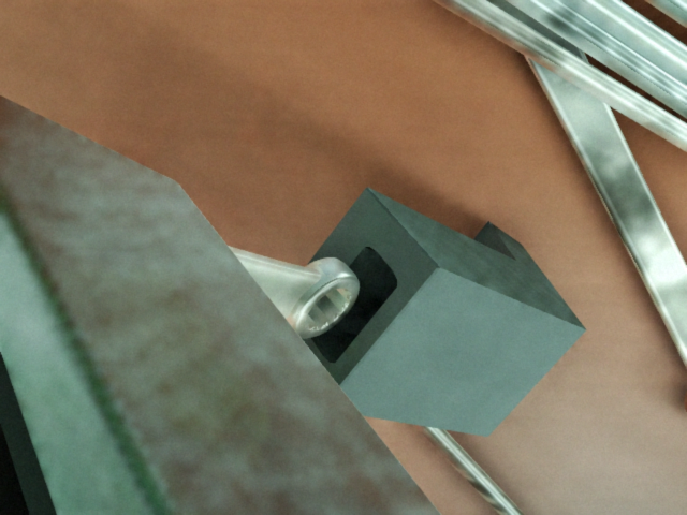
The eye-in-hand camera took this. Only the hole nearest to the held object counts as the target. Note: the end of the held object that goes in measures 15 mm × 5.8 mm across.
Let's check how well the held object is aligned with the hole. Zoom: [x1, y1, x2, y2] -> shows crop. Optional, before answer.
[180, 140, 470, 430]
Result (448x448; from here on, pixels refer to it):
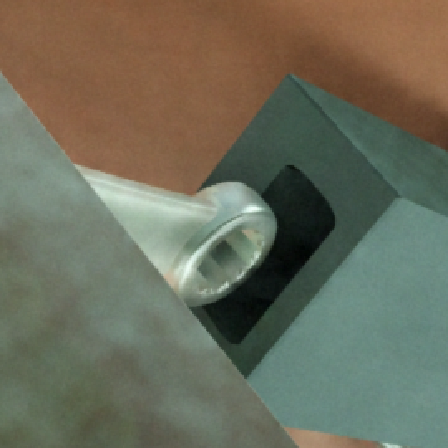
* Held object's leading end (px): [246, 253]
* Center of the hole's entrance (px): [262, 254]
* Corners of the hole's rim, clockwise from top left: [290, 157], [342, 218], [232, 352], [189, 286]
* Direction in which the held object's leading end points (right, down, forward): [0.49, 0.17, 0.86]
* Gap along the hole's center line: 2 mm
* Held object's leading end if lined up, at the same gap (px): [253, 251]
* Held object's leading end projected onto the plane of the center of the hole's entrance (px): [255, 255]
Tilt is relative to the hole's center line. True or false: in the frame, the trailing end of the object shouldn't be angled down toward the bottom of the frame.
True
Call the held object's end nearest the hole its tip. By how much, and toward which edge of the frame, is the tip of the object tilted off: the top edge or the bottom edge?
1.7° toward the top edge
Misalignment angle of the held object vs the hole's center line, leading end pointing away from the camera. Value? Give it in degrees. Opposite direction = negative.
13.4
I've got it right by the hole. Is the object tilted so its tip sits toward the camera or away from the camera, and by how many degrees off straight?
Tip away from the camera, 13.4°
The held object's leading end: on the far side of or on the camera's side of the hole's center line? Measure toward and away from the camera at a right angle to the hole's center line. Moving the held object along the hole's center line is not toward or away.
Far side
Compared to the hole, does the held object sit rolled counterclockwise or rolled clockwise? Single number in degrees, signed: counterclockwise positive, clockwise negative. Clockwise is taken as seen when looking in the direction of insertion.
0.9
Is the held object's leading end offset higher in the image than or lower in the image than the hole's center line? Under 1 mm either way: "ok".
ok
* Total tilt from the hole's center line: 13.5 degrees
